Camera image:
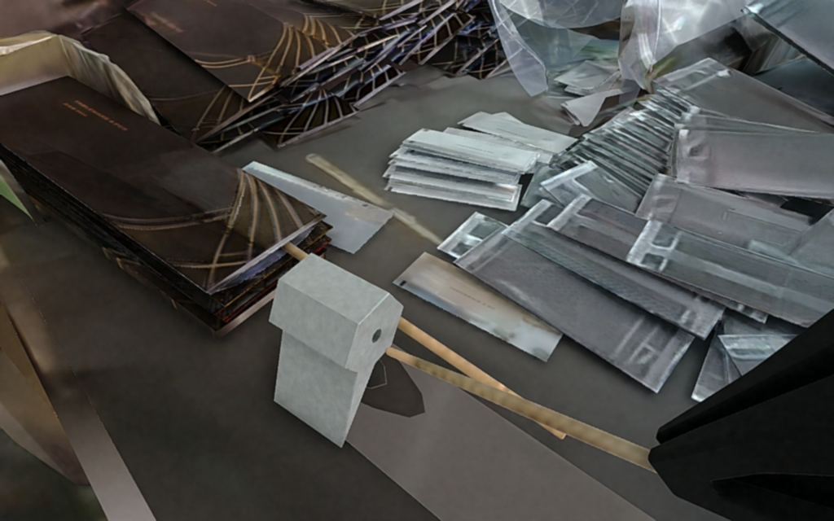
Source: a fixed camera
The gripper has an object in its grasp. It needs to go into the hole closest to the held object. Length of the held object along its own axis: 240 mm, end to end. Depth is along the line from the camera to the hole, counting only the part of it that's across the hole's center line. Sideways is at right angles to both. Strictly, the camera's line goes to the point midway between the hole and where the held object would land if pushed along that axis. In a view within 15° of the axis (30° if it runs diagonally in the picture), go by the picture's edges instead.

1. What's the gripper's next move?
Tilt the object's rear end 6 deg toward the bottom of the picture and 12 deg away from the viewer, pivoting on its leading end. Move the object 3 mm toward the top of the picture. Then slide it straight in.
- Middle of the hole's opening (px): [376, 335]
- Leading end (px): [386, 350]
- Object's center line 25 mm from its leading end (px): [440, 372]
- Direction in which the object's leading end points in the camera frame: [-0.80, -0.22, 0.56]
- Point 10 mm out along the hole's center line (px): [397, 347]
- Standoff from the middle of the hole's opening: 7 mm
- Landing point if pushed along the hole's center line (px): [372, 342]
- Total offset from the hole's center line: 3 mm
